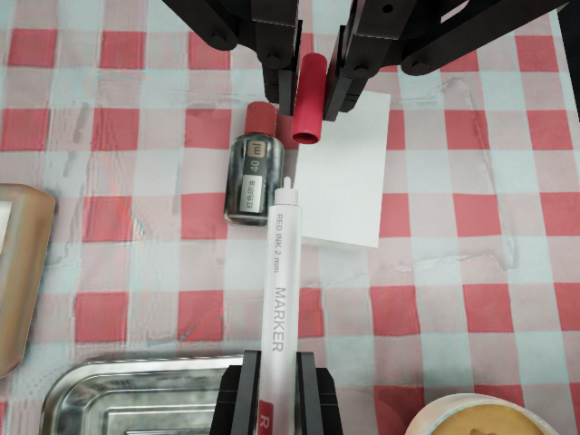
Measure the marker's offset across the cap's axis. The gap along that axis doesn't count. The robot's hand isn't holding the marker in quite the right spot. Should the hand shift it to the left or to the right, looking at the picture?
It should shift it to the right.

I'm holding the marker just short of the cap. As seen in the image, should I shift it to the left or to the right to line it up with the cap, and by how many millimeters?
To the right, 6 mm

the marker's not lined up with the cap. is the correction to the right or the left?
to the right

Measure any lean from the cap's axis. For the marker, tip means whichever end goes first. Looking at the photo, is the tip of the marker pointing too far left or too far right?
It's pointing too far left.

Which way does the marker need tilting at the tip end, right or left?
Right

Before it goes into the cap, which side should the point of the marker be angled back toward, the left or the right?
It should be angled back toward the right.
